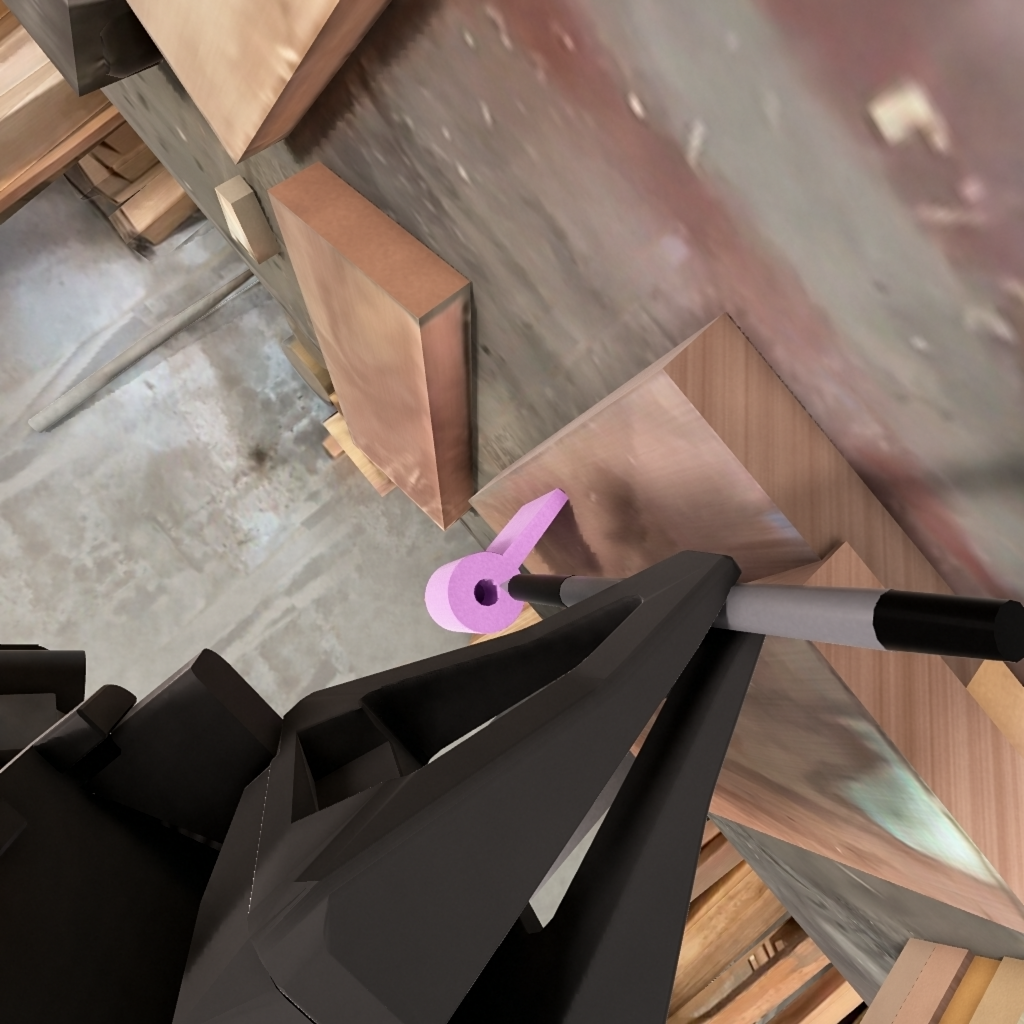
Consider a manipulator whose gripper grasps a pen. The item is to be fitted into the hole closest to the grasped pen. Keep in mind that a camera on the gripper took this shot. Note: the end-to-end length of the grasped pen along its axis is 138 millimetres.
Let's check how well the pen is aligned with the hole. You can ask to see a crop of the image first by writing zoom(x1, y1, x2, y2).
zoom(450, 540, 560, 650)
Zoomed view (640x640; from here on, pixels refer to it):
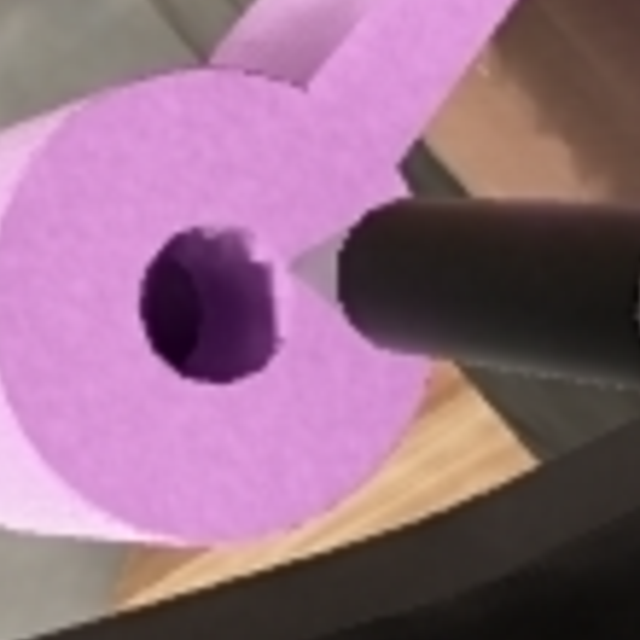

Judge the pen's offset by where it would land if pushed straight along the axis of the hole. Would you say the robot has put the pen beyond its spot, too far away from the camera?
No

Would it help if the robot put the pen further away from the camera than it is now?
Yes

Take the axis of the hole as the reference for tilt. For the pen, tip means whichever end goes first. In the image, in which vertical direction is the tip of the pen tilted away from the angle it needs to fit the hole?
Up

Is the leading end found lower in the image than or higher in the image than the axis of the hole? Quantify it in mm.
Higher, 1.3 mm

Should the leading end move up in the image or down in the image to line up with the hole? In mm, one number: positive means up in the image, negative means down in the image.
-1.3

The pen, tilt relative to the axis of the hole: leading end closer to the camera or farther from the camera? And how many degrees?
Closer, 5°

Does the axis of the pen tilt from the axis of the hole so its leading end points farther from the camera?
No

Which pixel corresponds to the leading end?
[297, 266]

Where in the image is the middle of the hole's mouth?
[216, 303]

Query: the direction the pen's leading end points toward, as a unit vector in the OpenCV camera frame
[-0.39, 0.07, 0.92]

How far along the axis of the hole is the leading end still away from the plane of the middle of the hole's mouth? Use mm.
19.1 mm

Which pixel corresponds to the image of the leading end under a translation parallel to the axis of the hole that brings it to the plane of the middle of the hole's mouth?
[198, 282]

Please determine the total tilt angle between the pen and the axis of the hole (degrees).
7°
